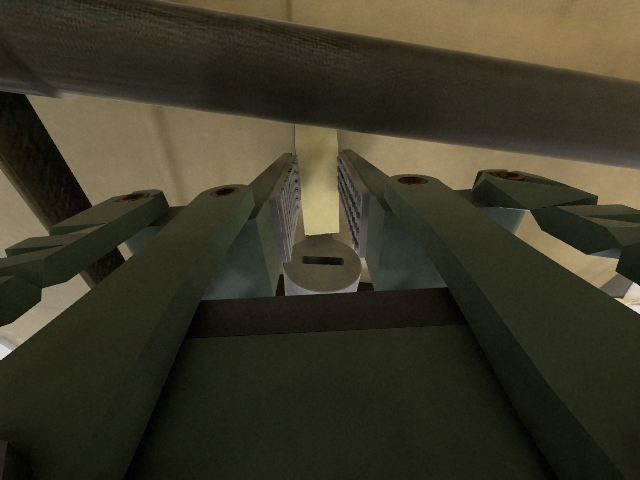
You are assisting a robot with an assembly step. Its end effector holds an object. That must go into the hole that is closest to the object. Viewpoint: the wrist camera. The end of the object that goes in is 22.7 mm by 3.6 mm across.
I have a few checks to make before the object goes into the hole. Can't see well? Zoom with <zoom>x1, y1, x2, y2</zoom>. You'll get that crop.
<zoom>230, 100, 470, 340</zoom>
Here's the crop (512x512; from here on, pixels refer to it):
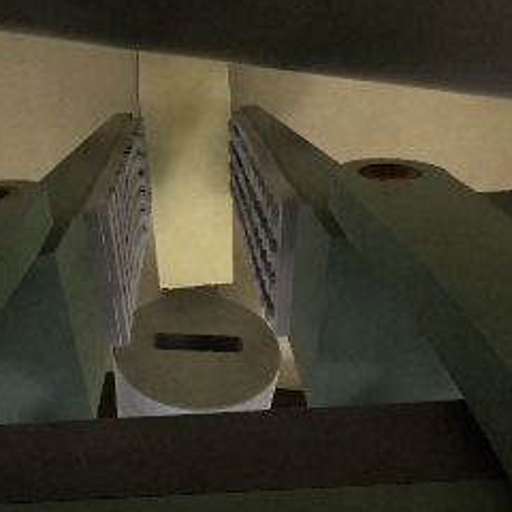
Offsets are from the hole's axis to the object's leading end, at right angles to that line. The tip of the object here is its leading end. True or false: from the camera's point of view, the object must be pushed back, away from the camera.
False
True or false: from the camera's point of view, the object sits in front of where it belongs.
False
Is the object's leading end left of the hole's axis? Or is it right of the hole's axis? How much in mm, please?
1.7 mm left
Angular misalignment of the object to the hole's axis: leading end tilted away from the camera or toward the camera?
Toward
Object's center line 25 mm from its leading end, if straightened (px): (201,210)
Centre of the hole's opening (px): (197,342)
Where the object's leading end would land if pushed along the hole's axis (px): (194,306)
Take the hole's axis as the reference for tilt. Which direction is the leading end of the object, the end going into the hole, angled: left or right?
right
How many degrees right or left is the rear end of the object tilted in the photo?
7° left.
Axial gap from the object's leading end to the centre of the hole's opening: 8.5 mm
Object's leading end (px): (196,284)
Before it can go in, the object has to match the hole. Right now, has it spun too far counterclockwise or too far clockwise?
counterclockwise
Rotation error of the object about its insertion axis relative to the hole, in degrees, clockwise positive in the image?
-7
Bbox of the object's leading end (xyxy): [159, 278, 233, 291]
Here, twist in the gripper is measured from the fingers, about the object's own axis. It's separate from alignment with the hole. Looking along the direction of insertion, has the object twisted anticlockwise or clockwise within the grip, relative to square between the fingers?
anticlockwise
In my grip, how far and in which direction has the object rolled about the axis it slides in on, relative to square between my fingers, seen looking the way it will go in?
5° counterclockwise
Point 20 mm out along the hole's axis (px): (202,286)
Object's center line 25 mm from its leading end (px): (191,206)
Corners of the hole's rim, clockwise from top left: (153,332), (241,336), (243,353), (151,349)
